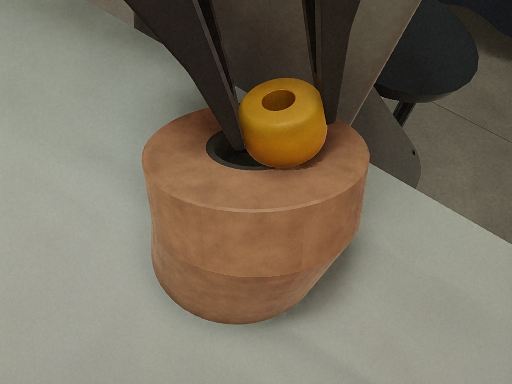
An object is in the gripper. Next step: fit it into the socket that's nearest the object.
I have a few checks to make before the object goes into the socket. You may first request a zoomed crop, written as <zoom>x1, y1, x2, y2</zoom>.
<zoom>150, 0, 450, 300</zoom>
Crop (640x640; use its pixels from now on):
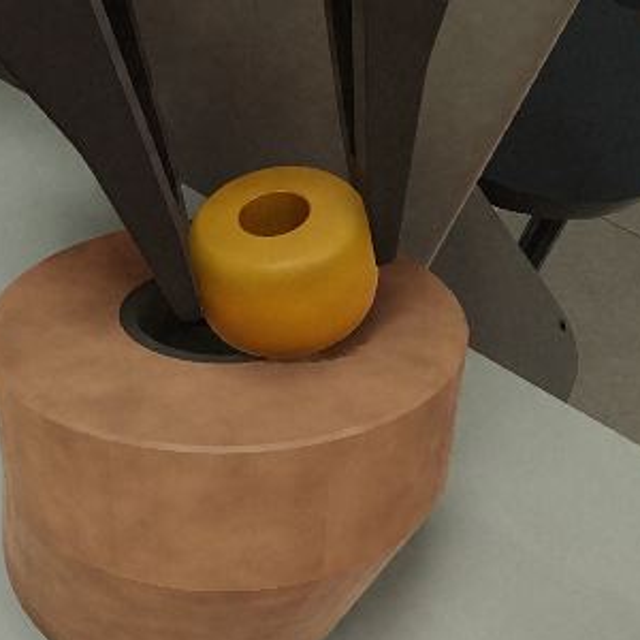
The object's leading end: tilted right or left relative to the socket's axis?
right
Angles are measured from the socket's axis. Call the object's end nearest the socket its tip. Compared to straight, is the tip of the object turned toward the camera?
No
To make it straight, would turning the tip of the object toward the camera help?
Yes
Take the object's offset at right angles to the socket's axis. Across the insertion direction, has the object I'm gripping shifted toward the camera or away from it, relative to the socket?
It has shifted toward the camera.
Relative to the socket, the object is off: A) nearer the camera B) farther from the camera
A
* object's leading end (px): [291, 306]
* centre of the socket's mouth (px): [224, 309]
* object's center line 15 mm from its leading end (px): [277, 231]
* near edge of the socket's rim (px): [221, 355]
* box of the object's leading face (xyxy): [212, 253, 372, 364]
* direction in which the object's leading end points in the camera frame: [0.19, 0.66, 0.73]
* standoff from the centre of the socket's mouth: 3 mm
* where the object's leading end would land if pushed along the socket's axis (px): [290, 324]
